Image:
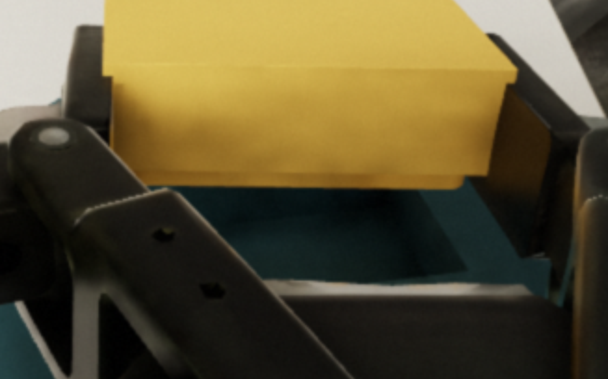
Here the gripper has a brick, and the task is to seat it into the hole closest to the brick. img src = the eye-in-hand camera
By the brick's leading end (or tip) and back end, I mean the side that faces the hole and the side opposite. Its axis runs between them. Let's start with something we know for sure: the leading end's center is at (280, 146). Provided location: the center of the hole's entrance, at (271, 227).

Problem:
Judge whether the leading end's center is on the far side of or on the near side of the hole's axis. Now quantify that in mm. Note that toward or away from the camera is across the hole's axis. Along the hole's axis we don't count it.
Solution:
2.5 mm to the near side

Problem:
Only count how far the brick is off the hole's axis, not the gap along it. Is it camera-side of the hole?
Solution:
Yes.

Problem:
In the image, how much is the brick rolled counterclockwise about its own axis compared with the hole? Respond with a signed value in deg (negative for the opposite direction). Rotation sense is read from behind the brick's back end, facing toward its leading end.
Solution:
-8.2

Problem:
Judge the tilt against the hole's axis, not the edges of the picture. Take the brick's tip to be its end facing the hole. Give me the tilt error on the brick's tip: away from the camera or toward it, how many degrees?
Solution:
Toward the camera, 8.3°
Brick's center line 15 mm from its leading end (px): (288, 71)
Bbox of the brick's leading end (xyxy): [116, 108, 469, 191]
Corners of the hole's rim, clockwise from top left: (94, 187), (396, 156), (469, 270), (118, 314)
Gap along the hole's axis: 21.9 mm
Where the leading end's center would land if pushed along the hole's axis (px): (270, 236)
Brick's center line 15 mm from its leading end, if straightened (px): (287, 78)
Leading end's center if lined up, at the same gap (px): (281, 138)
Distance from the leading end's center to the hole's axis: 2.5 mm
